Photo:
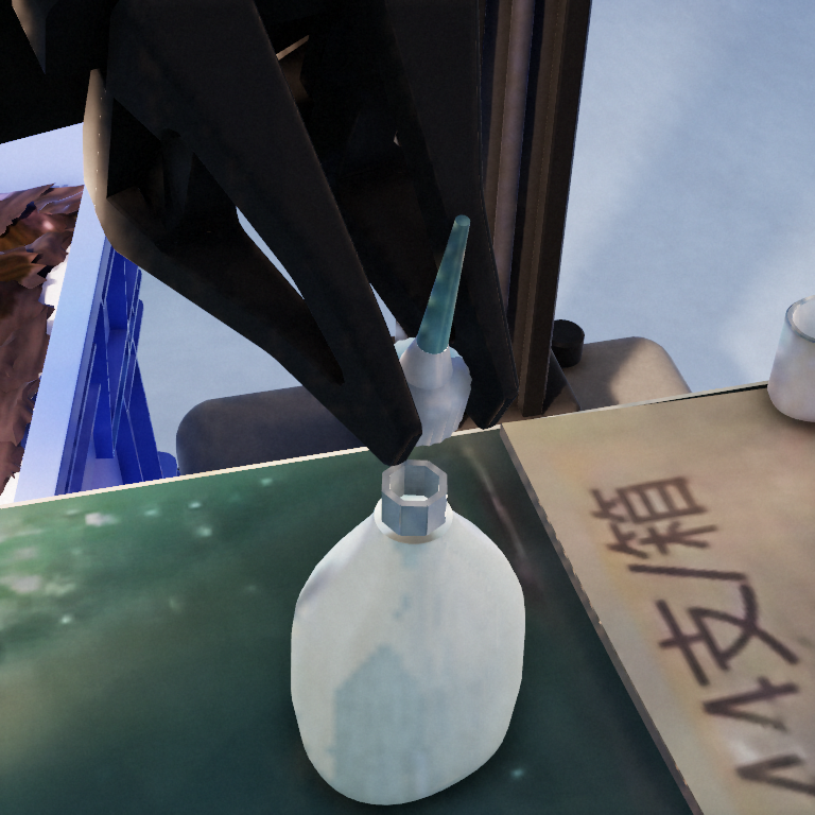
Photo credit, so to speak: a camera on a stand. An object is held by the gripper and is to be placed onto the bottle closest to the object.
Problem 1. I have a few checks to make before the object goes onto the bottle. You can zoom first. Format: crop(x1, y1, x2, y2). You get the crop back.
crop(240, 150, 650, 560)
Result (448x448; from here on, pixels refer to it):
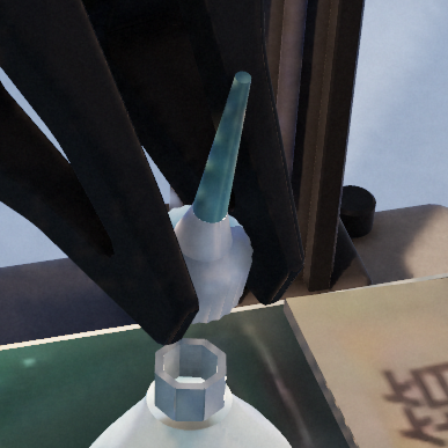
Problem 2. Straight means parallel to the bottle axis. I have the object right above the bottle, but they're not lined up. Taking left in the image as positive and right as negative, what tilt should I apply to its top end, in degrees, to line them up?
7.3°
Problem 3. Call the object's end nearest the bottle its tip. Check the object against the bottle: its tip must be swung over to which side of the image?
Right
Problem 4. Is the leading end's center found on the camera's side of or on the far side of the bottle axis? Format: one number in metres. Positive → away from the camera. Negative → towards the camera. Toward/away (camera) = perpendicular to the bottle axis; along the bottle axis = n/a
0.0017
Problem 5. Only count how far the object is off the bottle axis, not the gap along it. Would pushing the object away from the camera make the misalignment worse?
Yes
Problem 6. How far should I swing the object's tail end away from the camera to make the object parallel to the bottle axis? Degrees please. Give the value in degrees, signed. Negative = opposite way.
11.7
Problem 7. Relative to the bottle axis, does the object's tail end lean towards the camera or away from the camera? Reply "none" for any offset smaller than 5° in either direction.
towards
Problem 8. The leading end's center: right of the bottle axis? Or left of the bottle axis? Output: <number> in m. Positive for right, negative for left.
-0.0003
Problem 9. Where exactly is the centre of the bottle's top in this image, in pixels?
[190, 363]
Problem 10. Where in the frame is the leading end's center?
[191, 282]
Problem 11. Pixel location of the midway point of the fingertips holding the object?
[234, 309]
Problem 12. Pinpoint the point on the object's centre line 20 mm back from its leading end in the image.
[211, 202]
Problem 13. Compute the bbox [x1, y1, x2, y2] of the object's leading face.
[139, 240, 242, 325]
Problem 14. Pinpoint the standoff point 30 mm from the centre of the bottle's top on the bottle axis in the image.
[196, 222]
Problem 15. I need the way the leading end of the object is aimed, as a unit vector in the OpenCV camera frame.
[-0.14, 0.58, 0.80]
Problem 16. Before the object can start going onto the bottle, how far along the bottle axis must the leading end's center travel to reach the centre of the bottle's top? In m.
0.0163 m
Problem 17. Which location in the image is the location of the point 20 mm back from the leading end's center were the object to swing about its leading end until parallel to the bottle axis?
[195, 182]
